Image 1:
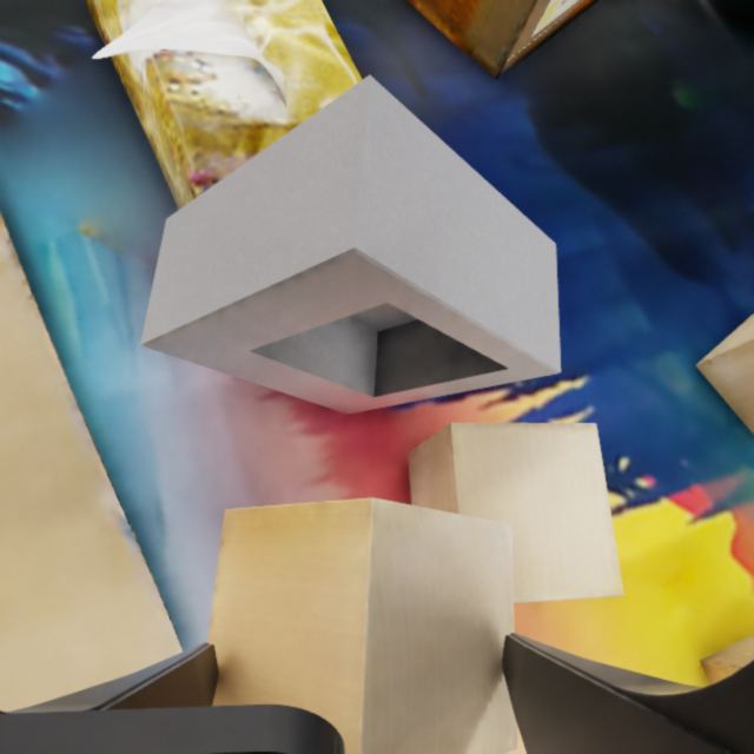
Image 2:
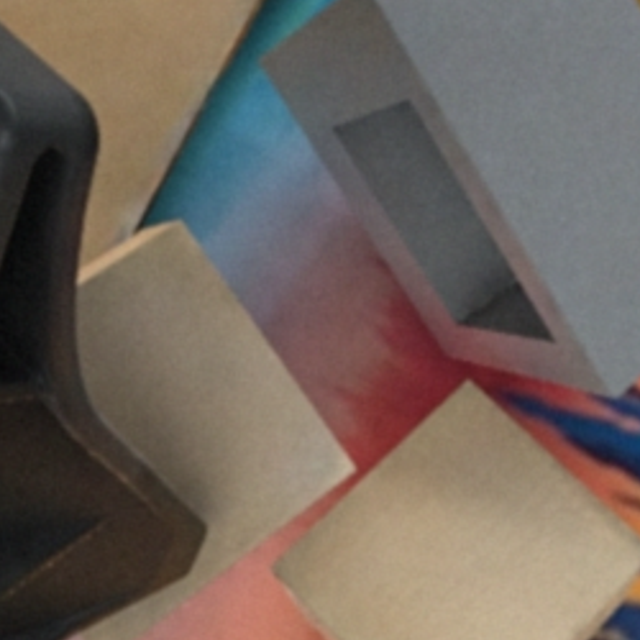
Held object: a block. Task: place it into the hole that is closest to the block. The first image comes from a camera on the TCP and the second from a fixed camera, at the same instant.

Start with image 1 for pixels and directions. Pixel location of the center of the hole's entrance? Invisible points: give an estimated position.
(378, 359)

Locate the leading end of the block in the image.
(368, 516)

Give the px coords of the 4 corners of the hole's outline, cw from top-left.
(248, 350), (387, 302), (509, 368), (373, 397)

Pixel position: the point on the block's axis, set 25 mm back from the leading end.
(363, 609)

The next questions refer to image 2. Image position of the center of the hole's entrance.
(435, 227)

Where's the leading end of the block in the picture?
(243, 339)

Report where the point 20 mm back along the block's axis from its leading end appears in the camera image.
(162, 395)

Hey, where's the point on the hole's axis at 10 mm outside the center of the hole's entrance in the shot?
(401, 251)

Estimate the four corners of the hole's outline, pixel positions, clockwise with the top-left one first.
(331, 127), (408, 98), (557, 343), (456, 325)

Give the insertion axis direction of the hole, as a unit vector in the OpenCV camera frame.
[0.76, -0.57, 0.30]

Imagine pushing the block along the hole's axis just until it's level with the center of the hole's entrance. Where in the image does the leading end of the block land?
(431, 210)

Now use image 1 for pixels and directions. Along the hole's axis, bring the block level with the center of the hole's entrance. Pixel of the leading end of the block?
(379, 352)

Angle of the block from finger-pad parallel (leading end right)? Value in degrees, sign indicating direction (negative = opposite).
4

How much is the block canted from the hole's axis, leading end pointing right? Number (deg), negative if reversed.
-1

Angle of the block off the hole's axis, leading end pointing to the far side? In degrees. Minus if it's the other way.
0

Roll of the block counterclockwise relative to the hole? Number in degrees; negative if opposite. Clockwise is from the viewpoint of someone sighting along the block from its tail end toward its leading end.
0

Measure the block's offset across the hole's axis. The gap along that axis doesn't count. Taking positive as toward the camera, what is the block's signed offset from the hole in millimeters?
+6.2 mm

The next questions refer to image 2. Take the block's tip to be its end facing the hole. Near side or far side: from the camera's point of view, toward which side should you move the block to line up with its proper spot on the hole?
Far side

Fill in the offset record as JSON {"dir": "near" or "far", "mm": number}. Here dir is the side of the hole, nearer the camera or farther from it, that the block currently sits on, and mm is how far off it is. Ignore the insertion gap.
{"dir": "near", "mm": 5.0}
